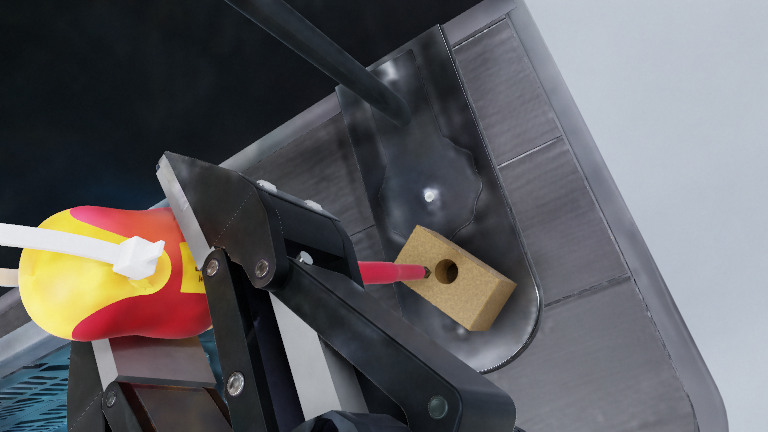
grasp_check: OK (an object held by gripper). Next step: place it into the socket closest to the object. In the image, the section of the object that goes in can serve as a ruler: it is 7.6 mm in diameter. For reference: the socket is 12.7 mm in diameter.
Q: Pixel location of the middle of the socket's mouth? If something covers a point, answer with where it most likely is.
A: (446, 271)

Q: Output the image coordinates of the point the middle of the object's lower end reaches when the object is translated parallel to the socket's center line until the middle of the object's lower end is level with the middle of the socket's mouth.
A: (430, 272)

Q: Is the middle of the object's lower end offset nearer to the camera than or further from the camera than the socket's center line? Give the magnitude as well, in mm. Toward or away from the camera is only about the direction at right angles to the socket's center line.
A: 7.9 mm further

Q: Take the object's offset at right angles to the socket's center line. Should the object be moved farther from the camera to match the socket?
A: No

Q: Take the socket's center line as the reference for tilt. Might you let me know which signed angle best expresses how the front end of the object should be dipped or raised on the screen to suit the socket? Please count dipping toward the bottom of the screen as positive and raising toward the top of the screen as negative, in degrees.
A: +5°

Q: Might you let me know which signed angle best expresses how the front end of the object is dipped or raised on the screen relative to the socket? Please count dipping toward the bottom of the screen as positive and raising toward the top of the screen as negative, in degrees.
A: -5°

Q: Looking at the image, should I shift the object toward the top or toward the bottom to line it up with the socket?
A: Shift it toward the top of the image.

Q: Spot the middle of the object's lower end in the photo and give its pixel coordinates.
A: (430, 272)

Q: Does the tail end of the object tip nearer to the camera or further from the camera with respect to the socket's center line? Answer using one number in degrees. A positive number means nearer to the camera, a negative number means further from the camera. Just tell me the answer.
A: 1

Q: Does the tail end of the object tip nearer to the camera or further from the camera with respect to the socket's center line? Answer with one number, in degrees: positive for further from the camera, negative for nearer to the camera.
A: -1

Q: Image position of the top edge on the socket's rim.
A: (449, 259)
